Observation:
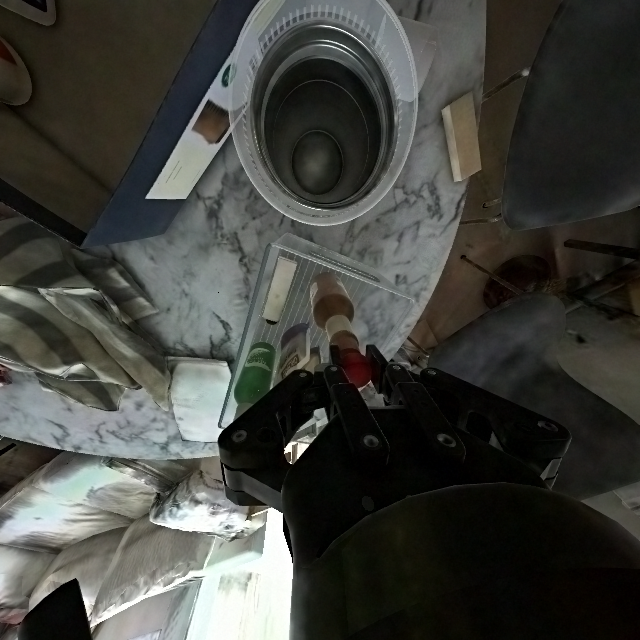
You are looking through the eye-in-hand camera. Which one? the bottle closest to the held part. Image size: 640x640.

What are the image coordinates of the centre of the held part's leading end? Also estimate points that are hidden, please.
(352, 365)

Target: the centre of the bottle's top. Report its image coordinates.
(348, 359)

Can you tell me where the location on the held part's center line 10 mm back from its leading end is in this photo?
(355, 374)

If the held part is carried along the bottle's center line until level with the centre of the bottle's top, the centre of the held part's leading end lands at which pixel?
(351, 360)

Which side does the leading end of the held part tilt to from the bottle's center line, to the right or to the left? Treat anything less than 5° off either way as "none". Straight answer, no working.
none
